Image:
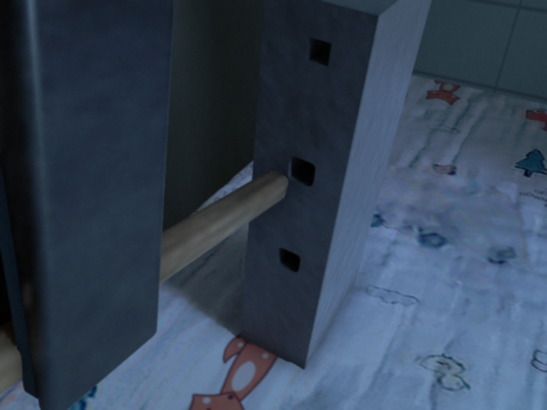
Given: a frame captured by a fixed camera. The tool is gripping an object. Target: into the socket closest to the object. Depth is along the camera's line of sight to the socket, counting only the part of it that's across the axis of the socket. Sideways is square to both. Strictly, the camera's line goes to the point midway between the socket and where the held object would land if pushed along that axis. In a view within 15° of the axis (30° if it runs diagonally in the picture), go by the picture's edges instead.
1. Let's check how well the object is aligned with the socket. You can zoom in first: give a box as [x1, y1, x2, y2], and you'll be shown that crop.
[220, 120, 350, 250]
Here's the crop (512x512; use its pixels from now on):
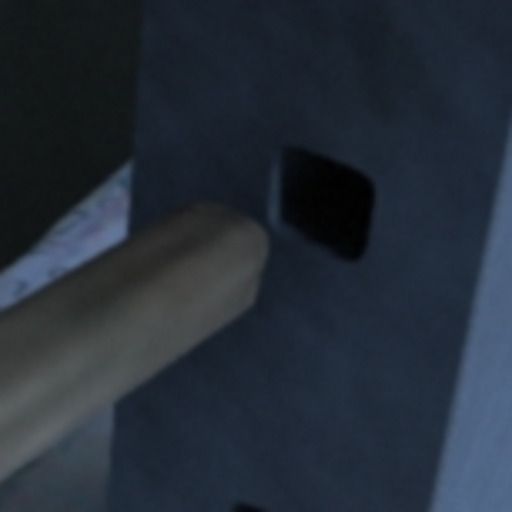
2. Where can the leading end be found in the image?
(233, 245)
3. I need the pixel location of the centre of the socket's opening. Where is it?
(320, 204)
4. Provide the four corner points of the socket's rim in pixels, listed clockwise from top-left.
(276, 139), (378, 177), (363, 268), (265, 229)
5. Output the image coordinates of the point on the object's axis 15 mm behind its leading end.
(127, 313)
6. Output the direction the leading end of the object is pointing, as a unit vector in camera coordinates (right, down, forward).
[0.47, -0.33, 0.82]
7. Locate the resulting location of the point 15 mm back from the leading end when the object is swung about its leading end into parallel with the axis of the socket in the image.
(125, 359)
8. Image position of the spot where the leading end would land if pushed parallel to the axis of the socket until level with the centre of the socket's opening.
(263, 214)
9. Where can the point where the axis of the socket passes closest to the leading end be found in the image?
(290, 235)
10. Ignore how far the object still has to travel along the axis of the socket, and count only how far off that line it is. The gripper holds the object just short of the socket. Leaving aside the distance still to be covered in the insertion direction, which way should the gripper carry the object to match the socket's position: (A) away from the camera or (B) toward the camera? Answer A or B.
B
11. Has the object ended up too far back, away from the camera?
Yes
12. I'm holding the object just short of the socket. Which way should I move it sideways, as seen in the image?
Right.
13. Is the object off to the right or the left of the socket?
It's off to the left.
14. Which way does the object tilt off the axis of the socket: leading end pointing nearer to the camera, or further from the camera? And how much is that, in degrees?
11.1° further
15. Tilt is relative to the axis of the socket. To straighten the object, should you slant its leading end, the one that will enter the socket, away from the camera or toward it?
toward
